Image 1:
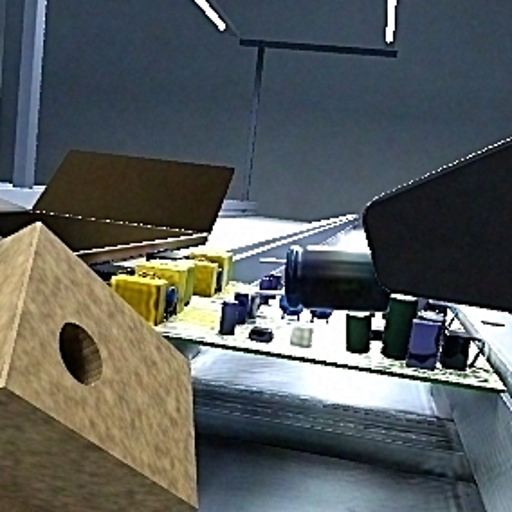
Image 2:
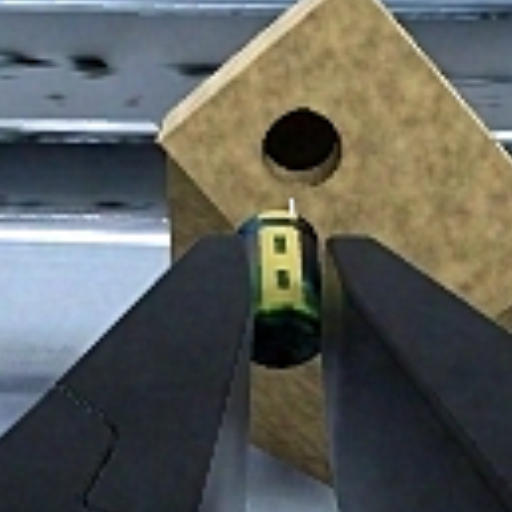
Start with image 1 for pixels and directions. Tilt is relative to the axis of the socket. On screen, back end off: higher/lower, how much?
Lower, 26°
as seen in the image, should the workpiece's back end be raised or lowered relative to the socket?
it should be raised.
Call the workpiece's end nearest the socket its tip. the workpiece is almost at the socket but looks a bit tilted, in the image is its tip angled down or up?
its tip is angled up.
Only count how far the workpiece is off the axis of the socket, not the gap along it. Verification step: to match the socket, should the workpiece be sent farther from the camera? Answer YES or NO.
YES
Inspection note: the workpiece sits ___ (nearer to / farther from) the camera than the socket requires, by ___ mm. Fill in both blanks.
Nearer to, 4.0 mm
